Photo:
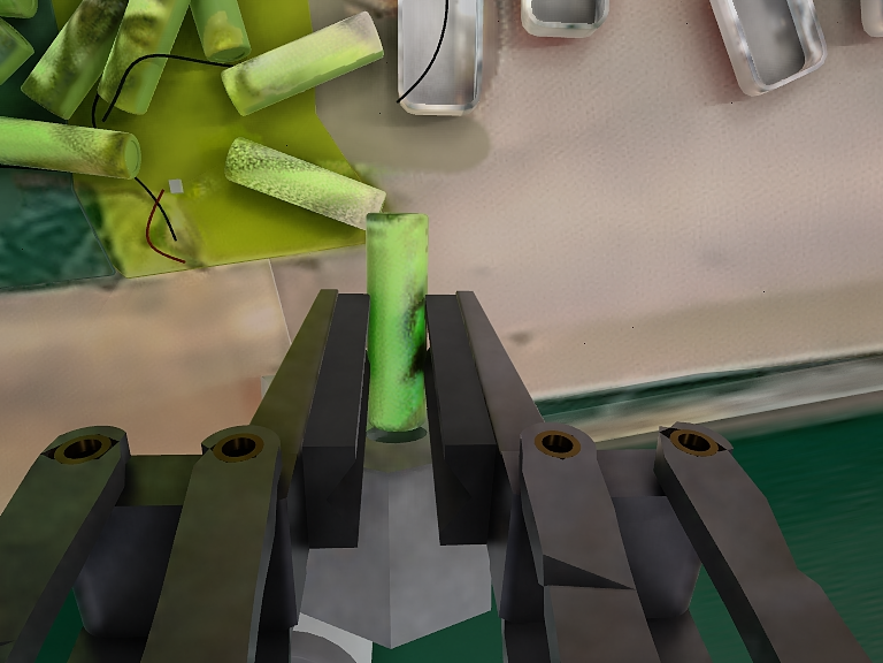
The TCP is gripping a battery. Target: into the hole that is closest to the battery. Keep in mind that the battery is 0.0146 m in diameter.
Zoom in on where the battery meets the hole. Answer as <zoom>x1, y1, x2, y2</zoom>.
<zoom>290, 240, 590, 540</zoom>
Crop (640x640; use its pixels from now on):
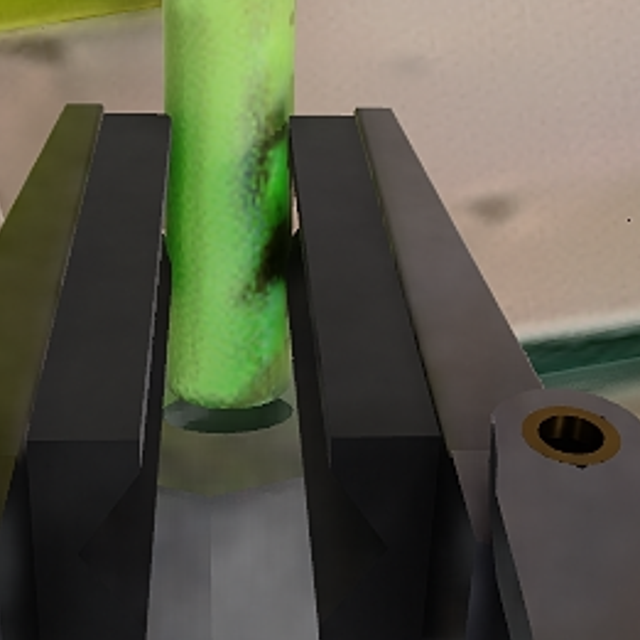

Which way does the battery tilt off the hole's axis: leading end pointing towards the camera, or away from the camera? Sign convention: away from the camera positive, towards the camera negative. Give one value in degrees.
4

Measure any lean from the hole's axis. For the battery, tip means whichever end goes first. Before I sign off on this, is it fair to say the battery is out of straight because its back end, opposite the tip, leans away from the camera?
No

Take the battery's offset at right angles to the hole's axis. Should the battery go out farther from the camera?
No

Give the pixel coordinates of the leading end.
(228, 387)

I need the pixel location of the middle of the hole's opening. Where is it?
(227, 411)

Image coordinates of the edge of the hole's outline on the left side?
(160, 413)

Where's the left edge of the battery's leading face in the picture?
(166, 388)

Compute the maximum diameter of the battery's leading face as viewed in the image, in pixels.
124 px

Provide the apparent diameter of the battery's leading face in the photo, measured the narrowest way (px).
46 px

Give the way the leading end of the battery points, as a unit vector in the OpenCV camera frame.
[-0.02, 0.98, 0.22]

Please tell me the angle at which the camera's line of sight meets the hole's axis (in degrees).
72 deg

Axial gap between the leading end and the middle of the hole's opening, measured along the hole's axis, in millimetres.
1.6 mm

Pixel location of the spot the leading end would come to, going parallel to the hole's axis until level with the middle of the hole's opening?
(229, 400)

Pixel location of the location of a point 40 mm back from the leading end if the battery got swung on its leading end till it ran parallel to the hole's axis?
(224, 48)

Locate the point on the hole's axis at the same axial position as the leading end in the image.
(227, 397)
